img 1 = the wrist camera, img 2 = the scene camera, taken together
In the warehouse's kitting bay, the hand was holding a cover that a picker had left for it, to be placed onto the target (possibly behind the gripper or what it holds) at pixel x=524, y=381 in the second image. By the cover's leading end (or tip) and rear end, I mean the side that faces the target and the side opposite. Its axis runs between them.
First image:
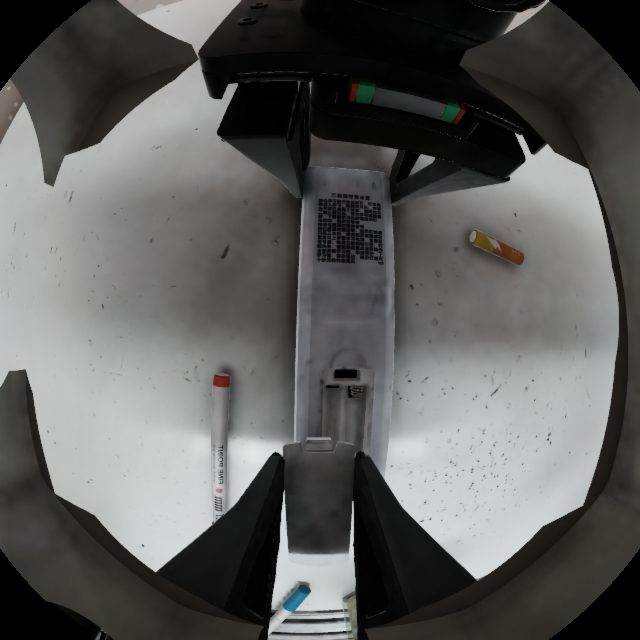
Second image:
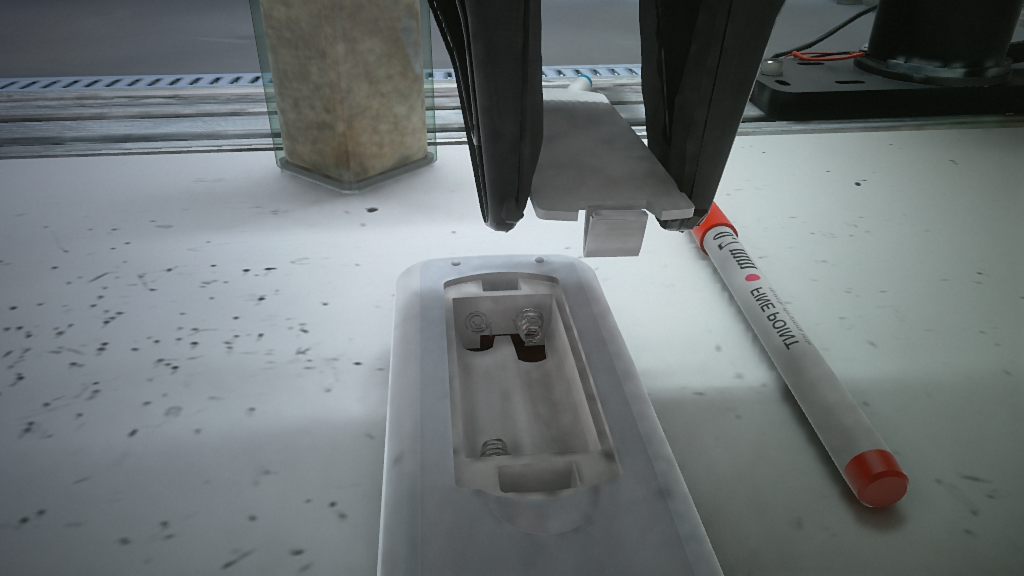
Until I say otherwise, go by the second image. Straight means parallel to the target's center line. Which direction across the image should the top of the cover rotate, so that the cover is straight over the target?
Left
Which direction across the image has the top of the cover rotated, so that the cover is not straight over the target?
Right
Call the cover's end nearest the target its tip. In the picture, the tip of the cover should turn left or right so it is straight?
right
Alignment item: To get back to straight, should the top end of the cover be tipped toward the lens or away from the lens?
The top end should be tipped 3° away from the lens.
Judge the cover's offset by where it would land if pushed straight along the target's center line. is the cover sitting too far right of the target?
yes
